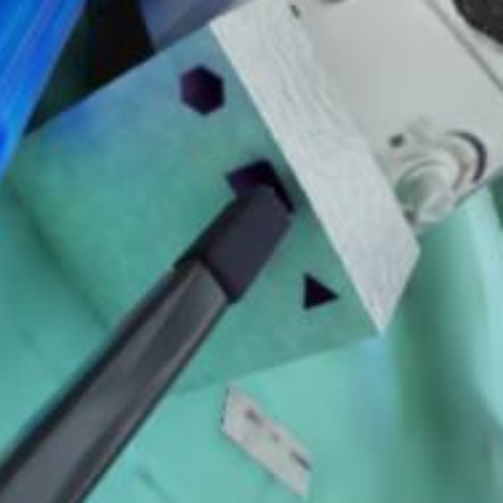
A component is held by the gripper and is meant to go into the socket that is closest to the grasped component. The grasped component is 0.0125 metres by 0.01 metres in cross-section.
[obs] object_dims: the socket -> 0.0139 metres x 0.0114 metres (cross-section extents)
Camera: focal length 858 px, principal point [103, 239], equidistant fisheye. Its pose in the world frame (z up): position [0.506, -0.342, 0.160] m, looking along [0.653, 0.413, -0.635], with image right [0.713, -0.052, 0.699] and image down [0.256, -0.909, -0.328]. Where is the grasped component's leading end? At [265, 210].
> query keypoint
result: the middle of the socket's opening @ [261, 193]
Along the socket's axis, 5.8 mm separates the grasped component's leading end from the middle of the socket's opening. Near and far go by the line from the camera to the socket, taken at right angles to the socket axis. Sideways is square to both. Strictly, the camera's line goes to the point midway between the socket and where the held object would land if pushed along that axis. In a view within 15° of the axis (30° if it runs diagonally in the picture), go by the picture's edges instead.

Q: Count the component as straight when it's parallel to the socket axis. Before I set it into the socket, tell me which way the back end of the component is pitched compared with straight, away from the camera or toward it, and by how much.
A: Toward the camera by 3°
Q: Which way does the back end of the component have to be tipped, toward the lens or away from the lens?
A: Away from the lens
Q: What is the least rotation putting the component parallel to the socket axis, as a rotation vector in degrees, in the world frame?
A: [2, -2, -1]
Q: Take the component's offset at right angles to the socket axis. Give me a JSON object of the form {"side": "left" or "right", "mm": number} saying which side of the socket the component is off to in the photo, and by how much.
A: {"side": "right", "mm": 3}
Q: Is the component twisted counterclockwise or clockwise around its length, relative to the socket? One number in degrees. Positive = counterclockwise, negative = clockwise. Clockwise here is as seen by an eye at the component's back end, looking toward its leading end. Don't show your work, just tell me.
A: 5
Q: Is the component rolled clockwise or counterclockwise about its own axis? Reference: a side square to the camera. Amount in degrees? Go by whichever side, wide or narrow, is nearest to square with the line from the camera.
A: 19° clockwise
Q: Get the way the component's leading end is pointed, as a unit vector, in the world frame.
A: [0.74, 0.67, -0.06]
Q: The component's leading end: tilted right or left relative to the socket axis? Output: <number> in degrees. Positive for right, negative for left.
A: -2
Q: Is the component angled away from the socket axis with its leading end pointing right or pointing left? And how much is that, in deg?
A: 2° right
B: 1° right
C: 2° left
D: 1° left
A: C
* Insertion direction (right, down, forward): [0.50, -0.41, 0.76]
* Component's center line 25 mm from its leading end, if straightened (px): [221, 259]
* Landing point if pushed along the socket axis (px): [273, 201]
